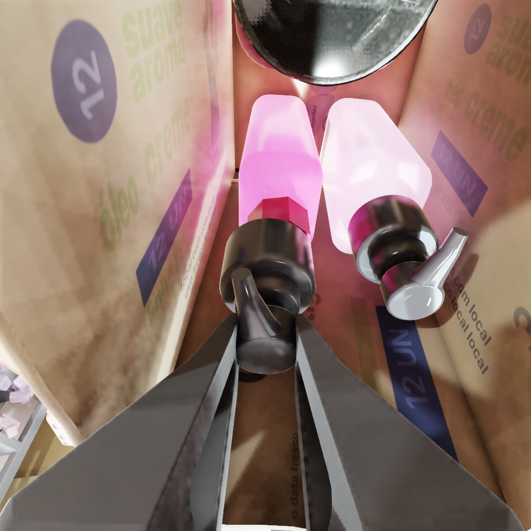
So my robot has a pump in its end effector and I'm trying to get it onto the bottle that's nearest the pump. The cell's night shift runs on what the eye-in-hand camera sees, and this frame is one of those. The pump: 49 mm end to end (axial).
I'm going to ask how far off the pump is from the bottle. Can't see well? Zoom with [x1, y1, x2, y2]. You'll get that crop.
[80, 200, 360, 480]
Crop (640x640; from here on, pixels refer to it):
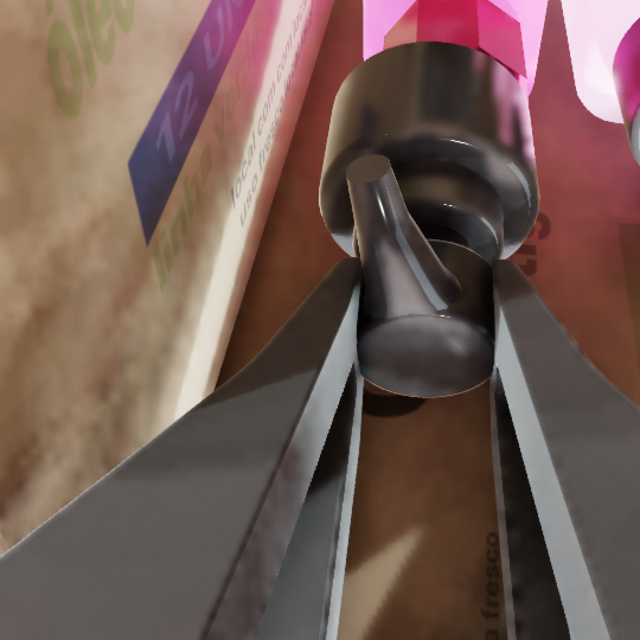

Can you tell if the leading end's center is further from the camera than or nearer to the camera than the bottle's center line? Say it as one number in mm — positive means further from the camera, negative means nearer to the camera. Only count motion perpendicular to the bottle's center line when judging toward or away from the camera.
-3.7

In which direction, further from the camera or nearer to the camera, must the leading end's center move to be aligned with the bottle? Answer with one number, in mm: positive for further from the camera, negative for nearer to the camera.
3.7

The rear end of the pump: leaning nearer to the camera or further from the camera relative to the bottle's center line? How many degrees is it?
0 deg

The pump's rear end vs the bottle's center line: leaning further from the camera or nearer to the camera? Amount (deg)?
0 deg

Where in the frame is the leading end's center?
(430, 123)

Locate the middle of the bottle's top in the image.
(455, 110)

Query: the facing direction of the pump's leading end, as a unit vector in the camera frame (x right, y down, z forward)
[0.02, -0.66, 0.75]

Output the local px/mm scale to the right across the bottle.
5.3

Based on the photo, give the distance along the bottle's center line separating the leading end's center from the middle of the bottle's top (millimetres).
8.6 mm

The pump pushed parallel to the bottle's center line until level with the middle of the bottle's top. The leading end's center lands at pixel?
(431, 94)

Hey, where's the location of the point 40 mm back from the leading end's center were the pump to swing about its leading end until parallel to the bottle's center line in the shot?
(425, 302)

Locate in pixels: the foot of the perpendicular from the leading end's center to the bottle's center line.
(455, 139)
